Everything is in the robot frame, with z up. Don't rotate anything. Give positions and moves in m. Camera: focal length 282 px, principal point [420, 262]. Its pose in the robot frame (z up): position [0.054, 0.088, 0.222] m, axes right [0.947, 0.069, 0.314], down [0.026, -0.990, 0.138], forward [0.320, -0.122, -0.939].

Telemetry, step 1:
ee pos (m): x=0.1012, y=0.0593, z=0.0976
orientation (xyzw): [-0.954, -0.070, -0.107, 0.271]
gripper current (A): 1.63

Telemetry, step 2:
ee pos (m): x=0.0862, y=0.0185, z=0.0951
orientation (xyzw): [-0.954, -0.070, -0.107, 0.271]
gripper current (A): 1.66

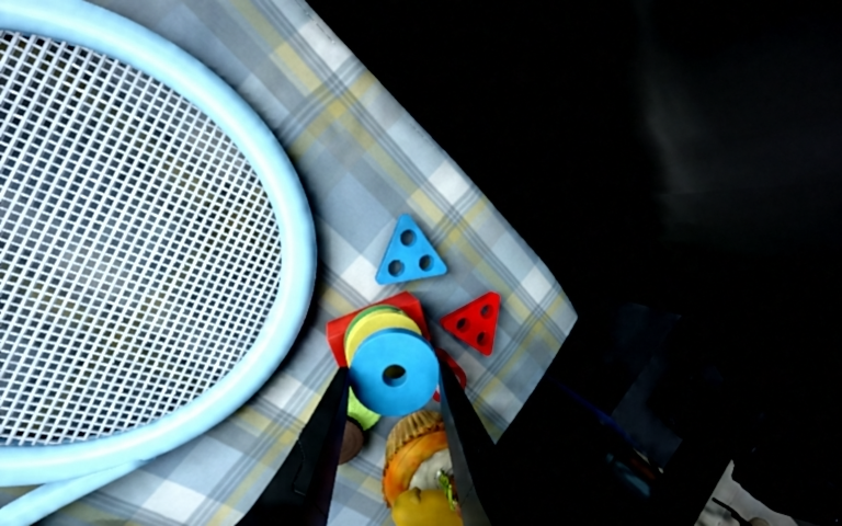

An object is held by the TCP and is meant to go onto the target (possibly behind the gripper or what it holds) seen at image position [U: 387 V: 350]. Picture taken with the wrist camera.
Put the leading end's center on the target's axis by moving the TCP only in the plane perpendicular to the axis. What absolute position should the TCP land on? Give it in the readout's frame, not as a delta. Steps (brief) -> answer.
Now at x=0.0862, y=0.0185, z=0.0951
Move by x=-0.0009, y=0.0017, z=0.0000
x: 0.0862 - 0.0009 = 0.0853
y: 0.0185 + 0.0017 = 0.0202
z: 0.0951 + 0.0000 = 0.0951
Final answer: x=0.0853, y=0.0202, z=0.0951
